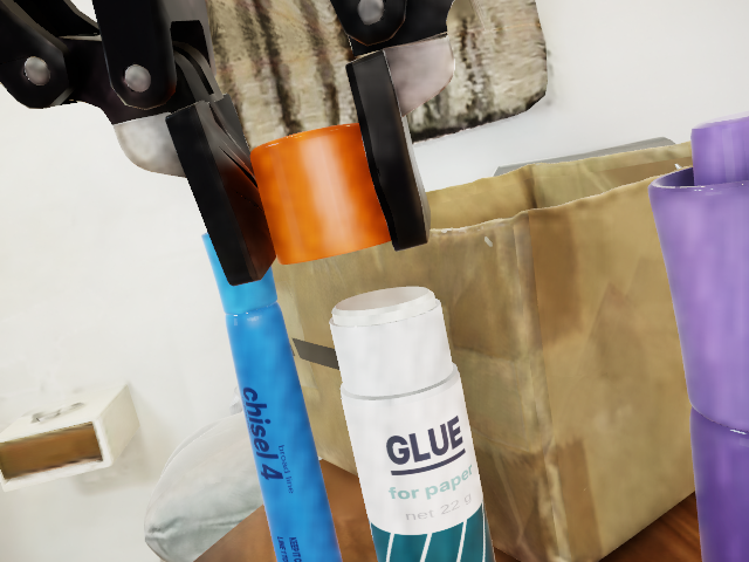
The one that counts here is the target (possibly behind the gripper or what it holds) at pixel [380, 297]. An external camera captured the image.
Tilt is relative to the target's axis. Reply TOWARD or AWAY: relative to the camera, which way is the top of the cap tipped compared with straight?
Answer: AWAY

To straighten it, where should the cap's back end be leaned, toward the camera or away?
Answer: It should be leaned toward the camera.

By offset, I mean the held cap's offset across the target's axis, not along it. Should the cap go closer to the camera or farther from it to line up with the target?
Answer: Closer

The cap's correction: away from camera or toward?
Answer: Toward the camera.

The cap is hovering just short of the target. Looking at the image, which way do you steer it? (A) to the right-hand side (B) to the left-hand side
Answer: A

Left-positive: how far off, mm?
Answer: 6.8 mm

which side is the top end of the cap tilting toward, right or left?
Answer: left

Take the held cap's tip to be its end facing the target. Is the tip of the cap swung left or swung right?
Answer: It's swung right.

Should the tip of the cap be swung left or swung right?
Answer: It should be swung left.
